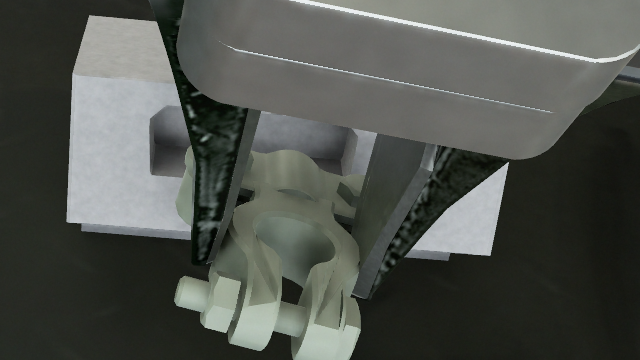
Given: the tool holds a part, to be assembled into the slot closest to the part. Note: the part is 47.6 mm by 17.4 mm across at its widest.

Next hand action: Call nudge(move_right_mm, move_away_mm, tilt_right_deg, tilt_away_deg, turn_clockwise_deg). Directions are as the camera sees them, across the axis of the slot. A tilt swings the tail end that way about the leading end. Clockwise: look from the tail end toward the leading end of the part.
nudge(-7.3, -1.1, 1, 0, -12)

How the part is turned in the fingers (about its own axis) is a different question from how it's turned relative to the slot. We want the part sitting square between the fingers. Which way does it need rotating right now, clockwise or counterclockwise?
It needs rotating counterclockwise, by 6°.

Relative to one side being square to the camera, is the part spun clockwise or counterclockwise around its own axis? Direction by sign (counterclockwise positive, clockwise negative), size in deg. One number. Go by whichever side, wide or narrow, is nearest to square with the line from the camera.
-19
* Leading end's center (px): (285, 181)
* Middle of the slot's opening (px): (252, 148)
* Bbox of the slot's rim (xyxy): [146, 103, 360, 191]
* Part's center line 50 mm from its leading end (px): (288, 300)
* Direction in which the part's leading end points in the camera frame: [-0.03, -0.46, 0.89]
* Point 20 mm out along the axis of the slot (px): (252, 187)
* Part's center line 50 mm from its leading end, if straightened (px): (292, 298)
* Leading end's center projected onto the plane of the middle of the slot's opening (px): (284, 151)
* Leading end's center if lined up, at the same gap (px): (252, 178)
